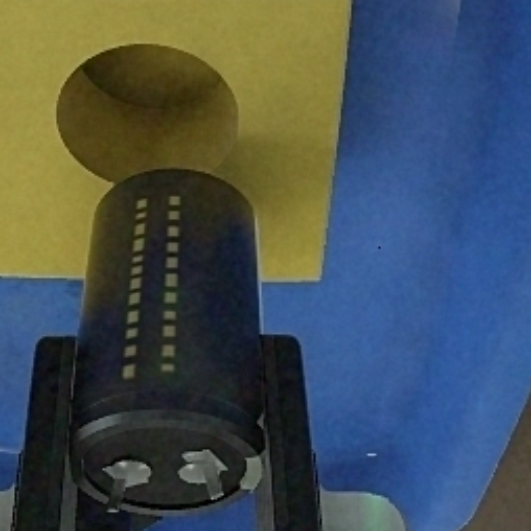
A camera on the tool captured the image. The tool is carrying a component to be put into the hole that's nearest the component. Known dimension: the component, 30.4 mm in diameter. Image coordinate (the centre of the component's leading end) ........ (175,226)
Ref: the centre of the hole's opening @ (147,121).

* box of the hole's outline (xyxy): [56, 43, 239, 189]
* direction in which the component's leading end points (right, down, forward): [0.05, -0.59, 0.81]
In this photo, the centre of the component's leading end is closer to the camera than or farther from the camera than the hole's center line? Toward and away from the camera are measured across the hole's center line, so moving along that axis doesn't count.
farther
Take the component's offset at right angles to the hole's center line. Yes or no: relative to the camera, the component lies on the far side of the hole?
Yes
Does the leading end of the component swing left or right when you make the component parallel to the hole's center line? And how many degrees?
0°
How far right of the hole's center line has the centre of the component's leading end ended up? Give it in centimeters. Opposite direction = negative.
0.65
